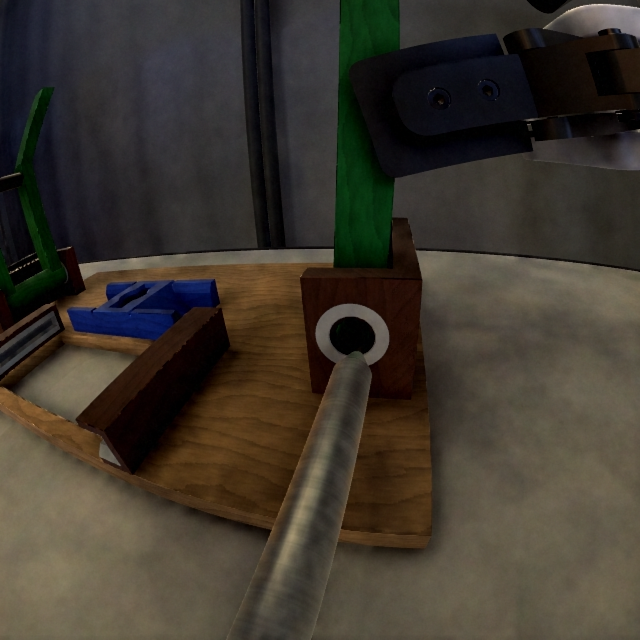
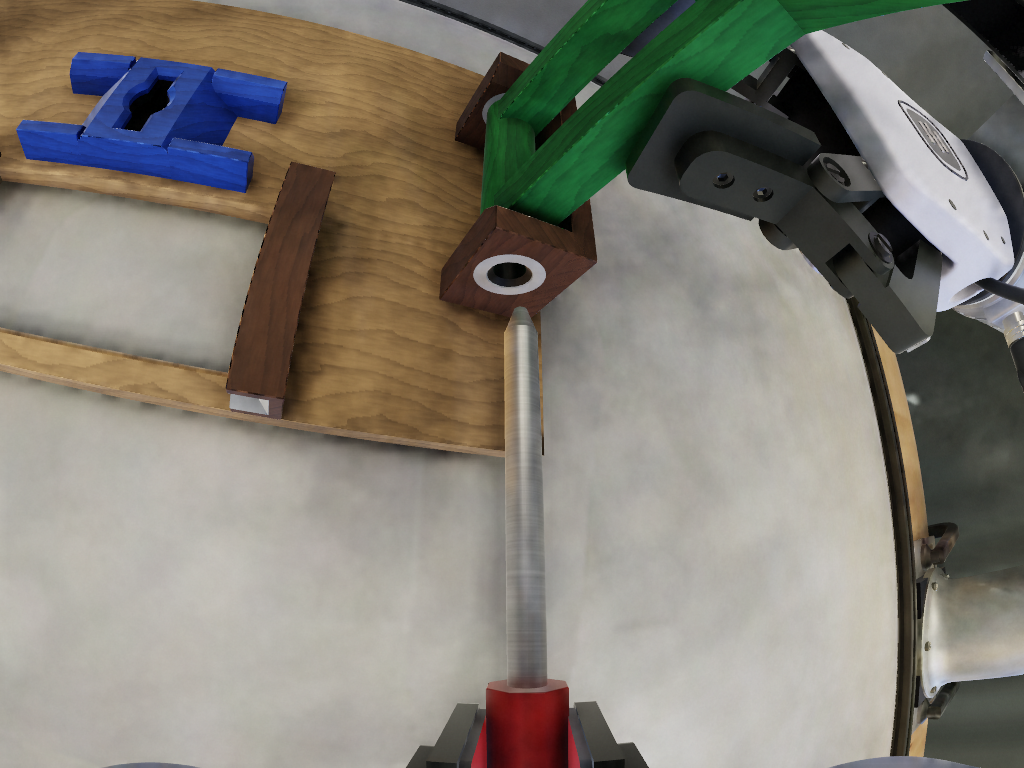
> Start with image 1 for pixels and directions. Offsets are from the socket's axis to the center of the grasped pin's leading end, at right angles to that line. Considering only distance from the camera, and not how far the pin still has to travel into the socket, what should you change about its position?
Move it farther from the camera
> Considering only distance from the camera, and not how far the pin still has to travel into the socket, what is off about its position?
It is too close to the camera
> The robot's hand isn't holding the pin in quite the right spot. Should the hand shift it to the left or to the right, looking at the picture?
It should shift it to the left.
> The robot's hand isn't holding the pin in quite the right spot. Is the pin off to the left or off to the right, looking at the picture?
It's off to the right.
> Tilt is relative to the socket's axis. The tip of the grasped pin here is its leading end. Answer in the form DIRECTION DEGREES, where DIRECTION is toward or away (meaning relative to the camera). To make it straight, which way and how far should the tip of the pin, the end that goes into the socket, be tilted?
toward 3
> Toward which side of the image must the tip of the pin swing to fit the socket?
Left
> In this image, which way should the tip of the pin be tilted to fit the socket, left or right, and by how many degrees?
Left, 2 degrees
